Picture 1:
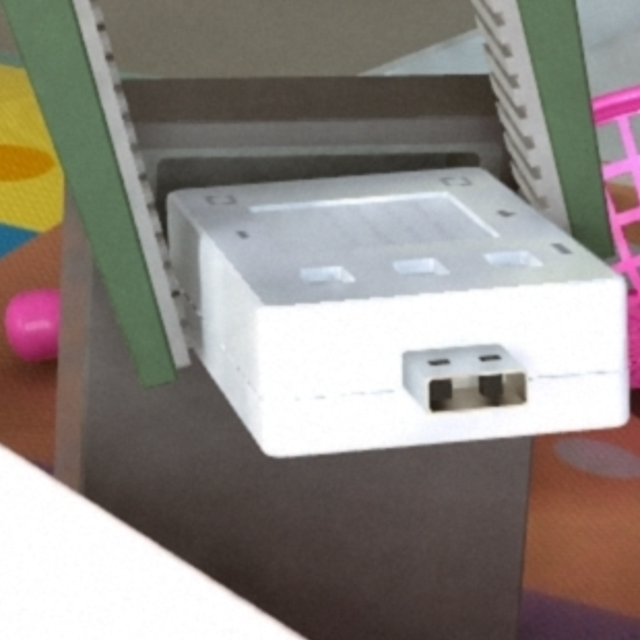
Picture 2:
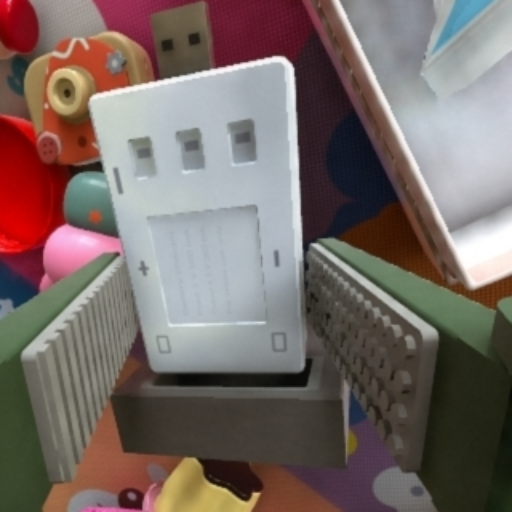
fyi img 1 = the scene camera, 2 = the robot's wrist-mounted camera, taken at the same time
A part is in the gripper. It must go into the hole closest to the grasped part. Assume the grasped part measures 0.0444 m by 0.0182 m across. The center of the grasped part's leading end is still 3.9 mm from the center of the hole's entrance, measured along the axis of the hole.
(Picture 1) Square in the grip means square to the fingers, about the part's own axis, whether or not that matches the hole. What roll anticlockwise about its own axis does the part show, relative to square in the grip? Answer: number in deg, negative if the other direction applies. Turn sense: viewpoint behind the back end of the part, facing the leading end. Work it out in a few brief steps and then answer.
Across its leading end, its midline runs from (168, 254) to (483, 229)
Square in the fingers, that would run from (173, 288) to (478, 195)
So it's rolled about 13° clockwise
Final answer: -13
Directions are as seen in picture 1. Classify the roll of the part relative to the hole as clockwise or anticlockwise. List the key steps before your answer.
Across its leading end, its midline runs from (168, 254) to (483, 229)
Matched to the hole, that would run from (168, 243) to (483, 240)
So it's rolled about 4° anticlockwise
Final answer: anticlockwise
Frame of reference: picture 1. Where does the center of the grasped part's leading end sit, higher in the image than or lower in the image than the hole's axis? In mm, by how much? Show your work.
Leading end at (327, 242), hole at (316, 221)
Gap along the axis ≈ 3.9 mm
Pushed straight in, it lands at (320, 232)
Its miss has a component of 11.3 px toward the bottom of the picture
Scale that way ≈ 6.86 px/mm
Offset = 11.3 / 6.86 = 1.6 mm
Final answer: 1.6 mm lower
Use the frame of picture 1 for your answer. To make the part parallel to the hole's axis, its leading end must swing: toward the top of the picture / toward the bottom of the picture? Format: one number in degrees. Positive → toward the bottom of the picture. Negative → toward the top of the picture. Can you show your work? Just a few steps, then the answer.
Leading end at (327, 242)
50 mm back along its center line: (406, 324)
If it were straight, that would be at (422, 373)
The difference has a component of 48.6 px toward the top of the picture
At about 7.56 px/mm, that's 48.6 / 7.56 = 6.4 mm
Its back end leans asin(6.4 / 50) = 7° that way, so its leading end points toward the bottom of the picture
Final answer: -7
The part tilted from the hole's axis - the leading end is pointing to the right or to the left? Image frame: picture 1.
right
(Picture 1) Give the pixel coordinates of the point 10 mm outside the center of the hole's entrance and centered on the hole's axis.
(334, 245)
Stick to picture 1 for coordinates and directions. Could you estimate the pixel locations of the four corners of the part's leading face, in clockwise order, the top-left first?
(165, 189), (481, 164), (485, 293), (171, 320)
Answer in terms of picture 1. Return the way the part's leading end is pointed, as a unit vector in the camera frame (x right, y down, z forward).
[-0.17, -0.20, 0.96]
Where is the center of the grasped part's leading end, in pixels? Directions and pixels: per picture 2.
(229, 357)
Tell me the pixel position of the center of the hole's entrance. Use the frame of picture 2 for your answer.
(231, 372)
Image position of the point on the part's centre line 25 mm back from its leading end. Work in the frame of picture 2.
(218, 279)
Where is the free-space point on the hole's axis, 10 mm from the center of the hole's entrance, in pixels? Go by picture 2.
(227, 340)
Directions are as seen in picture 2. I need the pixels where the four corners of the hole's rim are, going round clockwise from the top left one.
(173, 360), (313, 357), (306, 387), (149, 386)
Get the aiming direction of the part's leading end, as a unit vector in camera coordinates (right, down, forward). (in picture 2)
[0.16, 0.88, 0.45]
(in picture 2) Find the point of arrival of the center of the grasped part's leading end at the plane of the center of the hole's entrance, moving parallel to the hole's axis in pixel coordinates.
(231, 369)
